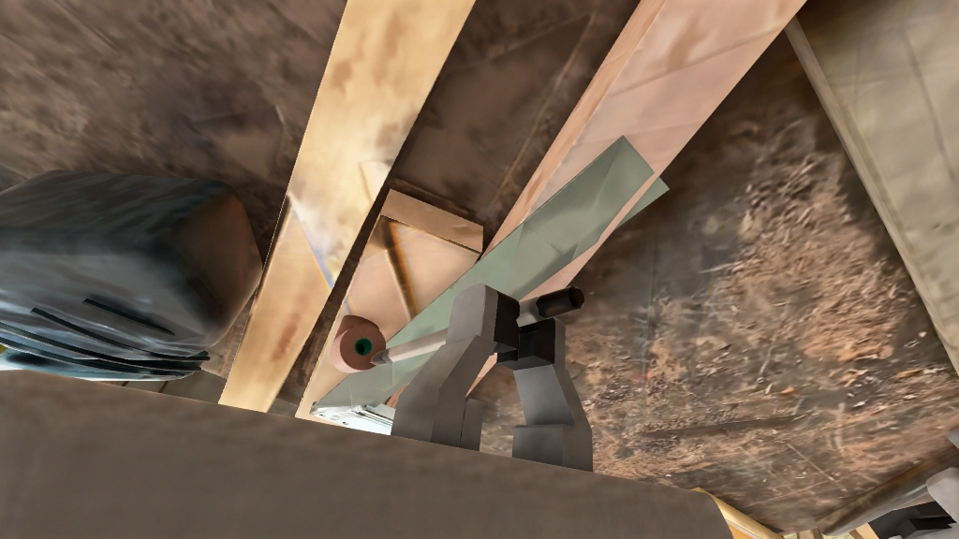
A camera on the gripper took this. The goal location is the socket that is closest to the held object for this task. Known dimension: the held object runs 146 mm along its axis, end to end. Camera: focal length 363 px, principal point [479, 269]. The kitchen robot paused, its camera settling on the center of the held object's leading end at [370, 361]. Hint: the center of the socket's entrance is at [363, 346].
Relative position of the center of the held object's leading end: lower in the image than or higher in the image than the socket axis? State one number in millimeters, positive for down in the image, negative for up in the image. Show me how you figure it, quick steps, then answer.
Leading end at [370, 361], socket at [363, 346]
Gap along the axis ≈ 2.1 mm
Pushed straight in, it lands at [369, 362]
Its miss has a component of 15.1 px down in the image
Scale that way ≈ 1.79 px/mm
Offset = 15.1 / 1.79 = 8.4 mm
=> 8.4

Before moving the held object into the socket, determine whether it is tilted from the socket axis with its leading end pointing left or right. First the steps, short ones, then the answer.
Leading end at [370, 361]
50 mm back along its center line: [412, 348]
If it were straight, that would be at [397, 354]
The difference has a component of 15.2 px right
At about 2.09 px/mm, that's 15.2 / 2.09 = 7.3 mm
Its back end leans asin(7.3 / 50) = 8° that way, so its leading end points left
=> left

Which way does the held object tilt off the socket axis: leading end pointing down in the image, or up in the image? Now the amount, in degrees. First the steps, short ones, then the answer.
Leading end at [370, 361]
50 mm back along its center line: [412, 348]
If it were straight, that would be at [397, 354]
The difference has a component of 6.7 px up in the image
At about 2.21 px/mm, that's 6.7 / 2.21 = 3.0 mm
Its back end leans asin(3.0 / 50) = 3° that way, so its leading end points down in the image
=> 3° down

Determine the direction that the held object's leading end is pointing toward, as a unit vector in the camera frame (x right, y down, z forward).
[-0.62, 0.31, 0.72]

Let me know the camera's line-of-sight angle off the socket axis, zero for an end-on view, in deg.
14

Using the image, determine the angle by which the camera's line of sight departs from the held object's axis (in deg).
23

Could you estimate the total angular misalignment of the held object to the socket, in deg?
9
